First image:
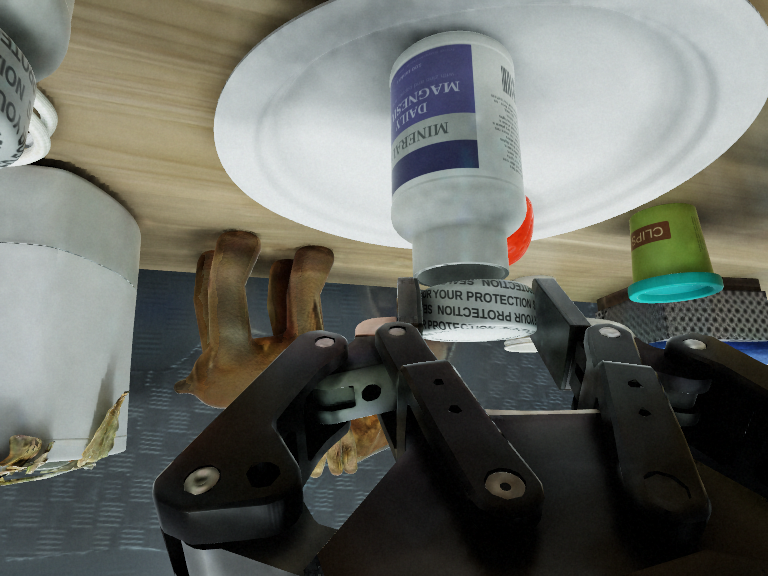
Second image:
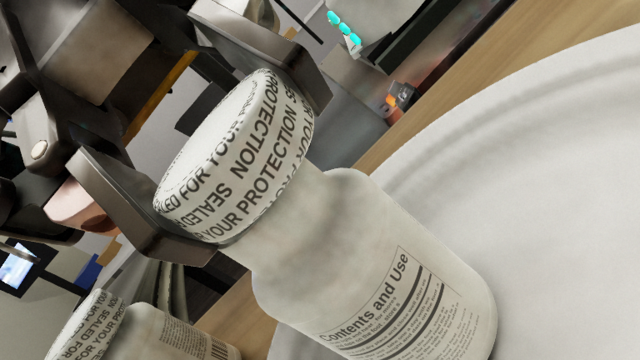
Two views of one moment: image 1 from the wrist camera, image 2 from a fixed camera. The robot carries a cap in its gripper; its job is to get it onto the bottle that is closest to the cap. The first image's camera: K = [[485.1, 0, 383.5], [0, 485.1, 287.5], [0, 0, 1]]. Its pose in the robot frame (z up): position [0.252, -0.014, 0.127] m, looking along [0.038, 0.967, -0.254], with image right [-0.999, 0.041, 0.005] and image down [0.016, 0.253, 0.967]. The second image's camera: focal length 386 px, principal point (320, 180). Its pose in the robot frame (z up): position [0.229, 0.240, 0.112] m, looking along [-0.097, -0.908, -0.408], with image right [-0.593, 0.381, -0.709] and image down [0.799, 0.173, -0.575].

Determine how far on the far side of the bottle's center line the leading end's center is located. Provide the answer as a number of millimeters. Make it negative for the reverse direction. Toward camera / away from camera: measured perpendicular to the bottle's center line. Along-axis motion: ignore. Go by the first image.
7.4
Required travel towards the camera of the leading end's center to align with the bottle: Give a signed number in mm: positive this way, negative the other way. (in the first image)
7.4
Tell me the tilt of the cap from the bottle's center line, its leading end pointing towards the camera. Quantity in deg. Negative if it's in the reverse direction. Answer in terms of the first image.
1.6
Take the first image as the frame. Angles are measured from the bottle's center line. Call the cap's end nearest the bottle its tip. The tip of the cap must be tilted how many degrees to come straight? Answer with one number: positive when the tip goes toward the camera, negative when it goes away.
-1.6°
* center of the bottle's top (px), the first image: (460, 276)
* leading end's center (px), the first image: (474, 291)
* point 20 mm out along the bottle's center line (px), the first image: (463, 335)
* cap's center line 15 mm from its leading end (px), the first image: (476, 334)
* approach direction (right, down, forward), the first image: [-0.01, -0.97, 0.25]
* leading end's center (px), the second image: (259, 173)
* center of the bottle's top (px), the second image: (251, 194)
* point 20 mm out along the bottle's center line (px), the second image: (185, 146)
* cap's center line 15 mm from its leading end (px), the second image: (208, 134)
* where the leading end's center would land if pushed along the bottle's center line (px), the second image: (271, 182)
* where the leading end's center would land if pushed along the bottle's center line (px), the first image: (473, 281)
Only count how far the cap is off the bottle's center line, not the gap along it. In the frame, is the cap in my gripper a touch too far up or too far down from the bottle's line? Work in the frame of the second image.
up
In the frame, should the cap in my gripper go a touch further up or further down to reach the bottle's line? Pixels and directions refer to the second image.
down
